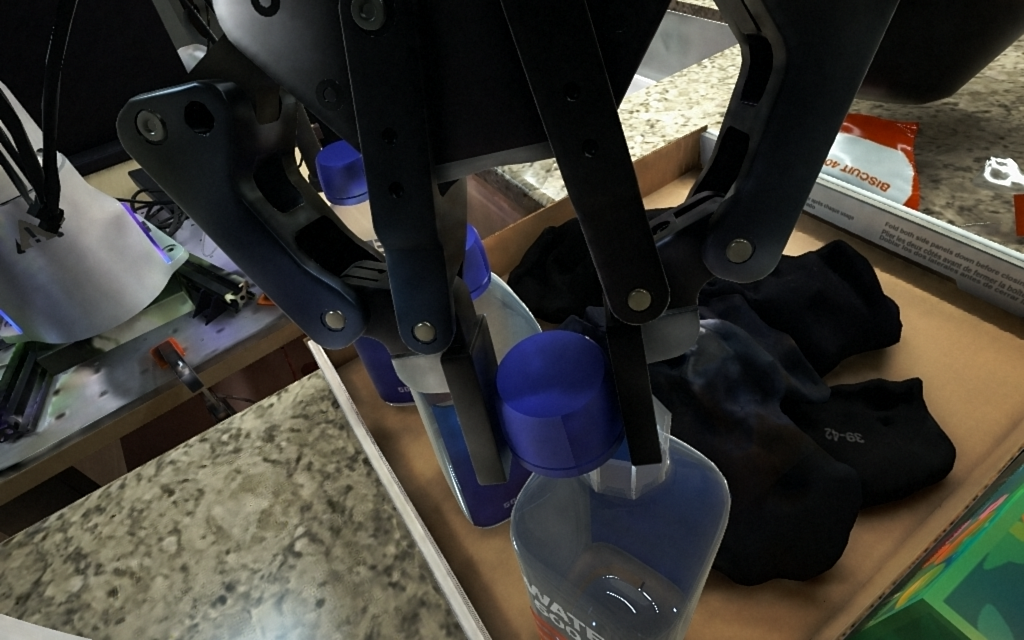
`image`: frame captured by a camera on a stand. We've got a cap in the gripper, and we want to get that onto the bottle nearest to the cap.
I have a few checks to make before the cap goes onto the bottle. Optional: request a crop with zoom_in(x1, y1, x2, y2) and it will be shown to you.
zoom_in(290, 240, 690, 640)
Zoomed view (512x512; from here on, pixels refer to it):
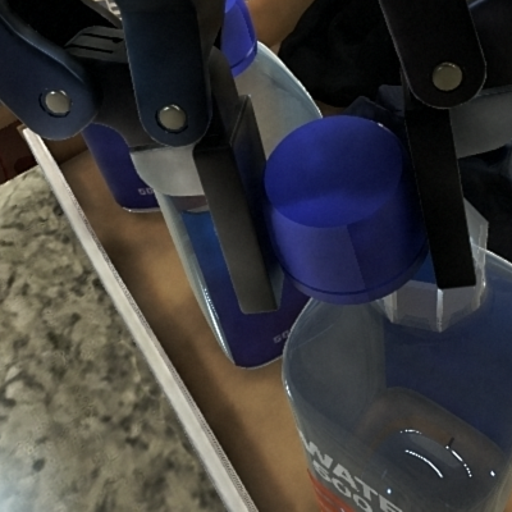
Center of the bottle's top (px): (424, 233)
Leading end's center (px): (352, 234)
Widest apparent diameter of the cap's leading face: 158 px
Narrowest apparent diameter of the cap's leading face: 134 px
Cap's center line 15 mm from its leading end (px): (338, 189)
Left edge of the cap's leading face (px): (275, 240)
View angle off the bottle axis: 32.9 deg
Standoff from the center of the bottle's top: 4.5 mm
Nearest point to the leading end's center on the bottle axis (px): (424, 221)
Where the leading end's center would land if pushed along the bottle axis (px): (354, 246)

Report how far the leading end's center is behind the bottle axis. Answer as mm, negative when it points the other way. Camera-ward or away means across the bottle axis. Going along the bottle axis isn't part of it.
-2.4

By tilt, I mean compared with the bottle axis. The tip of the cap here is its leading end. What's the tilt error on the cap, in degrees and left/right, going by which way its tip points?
5.7° right
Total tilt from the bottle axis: 5.7 deg
